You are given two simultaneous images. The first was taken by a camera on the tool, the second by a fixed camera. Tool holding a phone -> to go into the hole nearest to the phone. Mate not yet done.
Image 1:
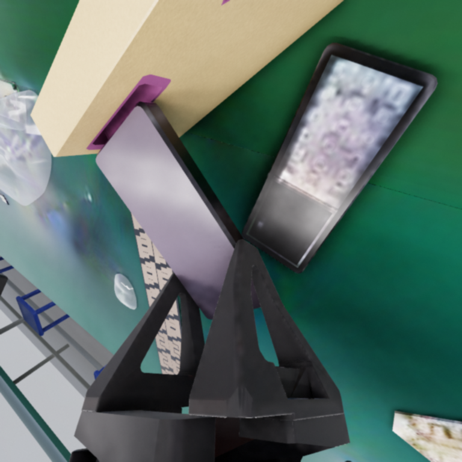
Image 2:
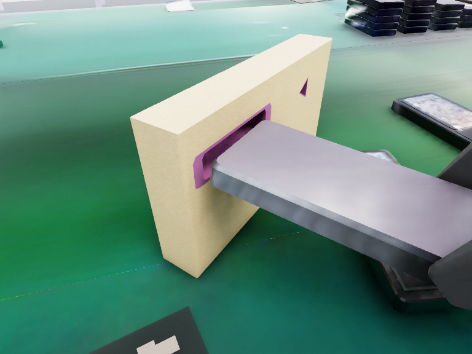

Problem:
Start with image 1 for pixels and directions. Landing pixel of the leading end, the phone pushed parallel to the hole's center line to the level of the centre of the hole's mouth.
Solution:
[117, 124]
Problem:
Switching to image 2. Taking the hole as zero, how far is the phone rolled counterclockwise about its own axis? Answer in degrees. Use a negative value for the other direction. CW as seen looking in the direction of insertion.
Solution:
-4
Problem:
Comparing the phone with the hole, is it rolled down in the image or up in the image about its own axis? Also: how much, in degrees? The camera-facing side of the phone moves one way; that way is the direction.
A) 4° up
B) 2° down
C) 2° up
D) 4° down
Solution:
A
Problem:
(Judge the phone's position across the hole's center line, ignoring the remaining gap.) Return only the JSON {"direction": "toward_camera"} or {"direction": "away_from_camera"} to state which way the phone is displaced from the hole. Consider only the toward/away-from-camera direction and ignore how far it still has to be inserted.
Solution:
{"direction": "toward_camera"}
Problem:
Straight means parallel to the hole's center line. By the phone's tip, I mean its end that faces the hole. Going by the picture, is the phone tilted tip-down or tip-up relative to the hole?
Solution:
tip-up
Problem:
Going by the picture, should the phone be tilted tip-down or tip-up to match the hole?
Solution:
tip-down
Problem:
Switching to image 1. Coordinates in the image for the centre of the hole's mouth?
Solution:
[124, 118]
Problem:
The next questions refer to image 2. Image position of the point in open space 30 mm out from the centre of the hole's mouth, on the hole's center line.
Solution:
[294, 160]
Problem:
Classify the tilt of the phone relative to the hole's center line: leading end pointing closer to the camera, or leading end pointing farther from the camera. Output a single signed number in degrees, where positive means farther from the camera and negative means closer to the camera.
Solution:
-7
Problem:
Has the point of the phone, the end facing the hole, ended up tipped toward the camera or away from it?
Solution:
Toward the camera
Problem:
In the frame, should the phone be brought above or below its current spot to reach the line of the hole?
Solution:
Above
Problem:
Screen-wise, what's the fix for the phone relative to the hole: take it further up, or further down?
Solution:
Take it further up on the screen.
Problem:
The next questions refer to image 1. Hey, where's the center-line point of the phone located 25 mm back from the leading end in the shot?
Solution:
[147, 170]
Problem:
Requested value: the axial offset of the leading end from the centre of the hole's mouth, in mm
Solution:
4
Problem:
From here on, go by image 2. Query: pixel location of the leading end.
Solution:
[237, 147]
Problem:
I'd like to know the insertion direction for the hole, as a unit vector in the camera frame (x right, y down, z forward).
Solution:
[-0.83, -0.33, 0.44]
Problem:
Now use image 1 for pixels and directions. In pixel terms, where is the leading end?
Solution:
[120, 131]
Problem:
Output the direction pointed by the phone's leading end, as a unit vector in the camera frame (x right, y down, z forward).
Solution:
[-0.54, -0.83, -0.15]
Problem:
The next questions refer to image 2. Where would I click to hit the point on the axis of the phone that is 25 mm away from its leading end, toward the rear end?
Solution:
[286, 166]
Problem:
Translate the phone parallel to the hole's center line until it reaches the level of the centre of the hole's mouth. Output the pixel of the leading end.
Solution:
[231, 144]
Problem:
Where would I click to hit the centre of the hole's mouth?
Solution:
[238, 141]
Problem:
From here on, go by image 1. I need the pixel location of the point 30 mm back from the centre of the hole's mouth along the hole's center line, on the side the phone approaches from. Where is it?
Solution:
[150, 170]
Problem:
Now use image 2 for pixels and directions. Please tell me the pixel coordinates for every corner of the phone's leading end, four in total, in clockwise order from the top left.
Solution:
[209, 160], [261, 117], [258, 136], [207, 183]
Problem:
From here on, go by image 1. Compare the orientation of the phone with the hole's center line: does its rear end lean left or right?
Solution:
right
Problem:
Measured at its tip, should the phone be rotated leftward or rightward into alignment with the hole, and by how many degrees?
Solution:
Rightward, 7°
